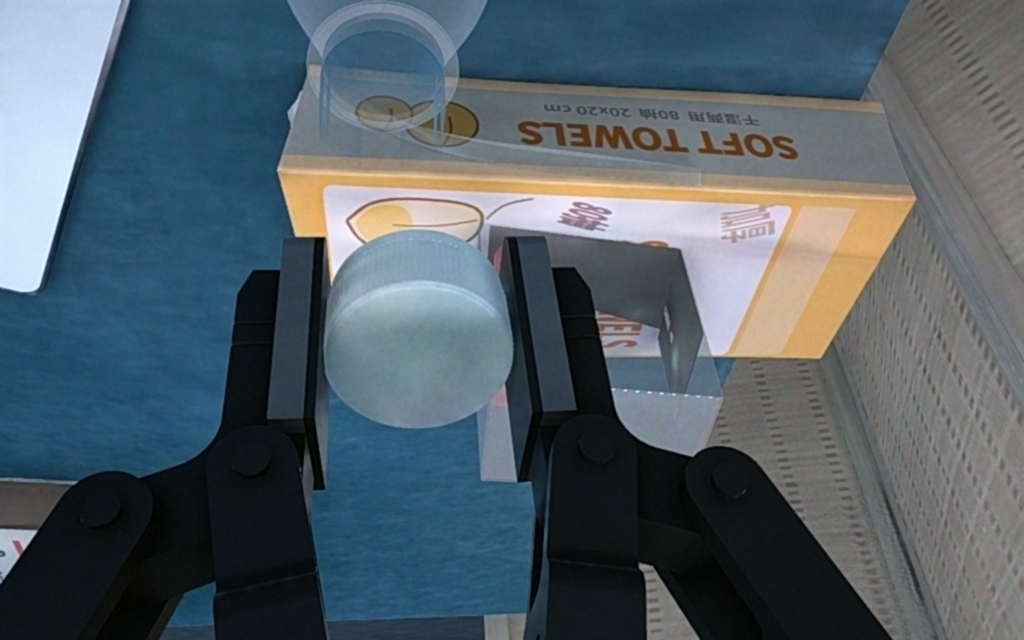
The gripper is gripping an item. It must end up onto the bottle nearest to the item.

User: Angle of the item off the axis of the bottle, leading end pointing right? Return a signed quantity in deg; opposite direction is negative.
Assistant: -1

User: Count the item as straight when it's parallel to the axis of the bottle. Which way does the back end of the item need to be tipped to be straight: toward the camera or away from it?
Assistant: The back end needs to be tipped away from the camera.

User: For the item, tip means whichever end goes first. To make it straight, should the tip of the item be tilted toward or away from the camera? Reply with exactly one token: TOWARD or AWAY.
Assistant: TOWARD

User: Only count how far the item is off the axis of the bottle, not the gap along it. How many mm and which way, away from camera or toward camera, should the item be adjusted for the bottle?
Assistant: 8.8 mm toward the camera.

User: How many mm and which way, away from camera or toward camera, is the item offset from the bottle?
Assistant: 8.8 mm away from the camera.

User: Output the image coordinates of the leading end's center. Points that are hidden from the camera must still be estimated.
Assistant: [417, 302]

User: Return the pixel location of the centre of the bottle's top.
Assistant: [382, 124]

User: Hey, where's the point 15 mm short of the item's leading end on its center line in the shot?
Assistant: [419, 355]

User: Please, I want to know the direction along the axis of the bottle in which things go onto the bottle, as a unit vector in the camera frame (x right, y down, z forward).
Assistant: [-0.07, -0.78, 0.62]

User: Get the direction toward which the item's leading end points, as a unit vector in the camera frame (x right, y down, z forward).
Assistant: [-0.11, -0.60, 0.79]

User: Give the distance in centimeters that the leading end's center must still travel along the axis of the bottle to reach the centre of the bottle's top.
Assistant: 3.78 cm

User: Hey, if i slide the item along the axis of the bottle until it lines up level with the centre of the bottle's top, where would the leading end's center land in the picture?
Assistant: [415, 160]
